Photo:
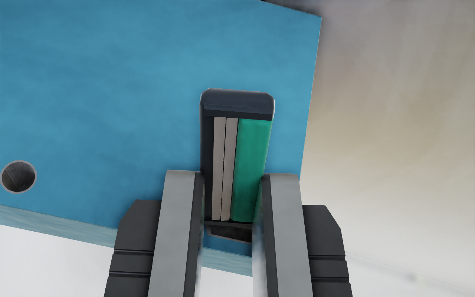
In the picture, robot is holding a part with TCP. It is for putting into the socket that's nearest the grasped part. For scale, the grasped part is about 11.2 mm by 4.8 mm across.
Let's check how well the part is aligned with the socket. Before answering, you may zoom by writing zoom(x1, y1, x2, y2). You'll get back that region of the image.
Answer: zoom(100, 80, 290, 270)
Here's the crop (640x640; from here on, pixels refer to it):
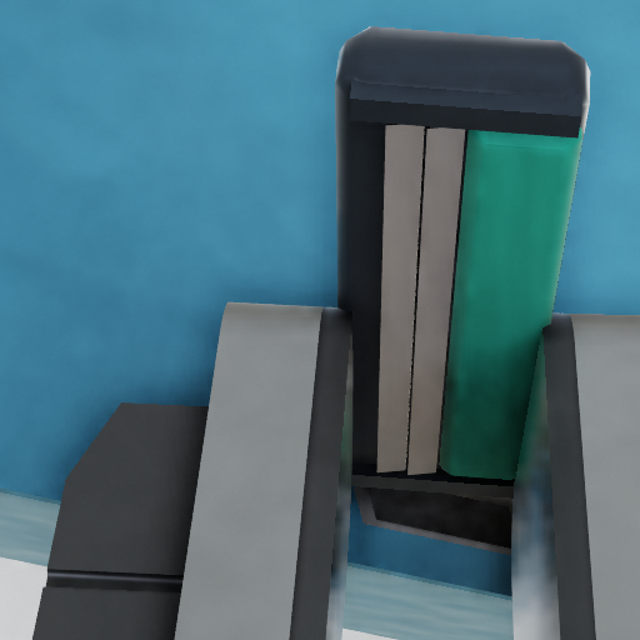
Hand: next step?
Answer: Tilt the part's tail end 7 deg right and 13 deg down in the image, pivoting on its leading end. Twist it 5 deg clockwise, as seen from its tail end. Move the part 3.3 mm right. Then guide it straight in.
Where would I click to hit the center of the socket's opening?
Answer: [470, 488]
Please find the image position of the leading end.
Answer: [432, 459]
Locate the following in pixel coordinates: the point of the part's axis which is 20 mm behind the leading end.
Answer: [446, 287]
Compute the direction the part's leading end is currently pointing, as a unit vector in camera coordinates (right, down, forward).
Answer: [-0.05, 0.55, 0.83]
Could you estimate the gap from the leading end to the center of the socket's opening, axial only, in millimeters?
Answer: 5.0
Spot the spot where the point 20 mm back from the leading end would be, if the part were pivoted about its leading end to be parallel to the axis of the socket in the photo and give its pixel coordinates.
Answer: [497, 366]
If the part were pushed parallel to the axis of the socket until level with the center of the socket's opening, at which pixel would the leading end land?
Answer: [419, 478]
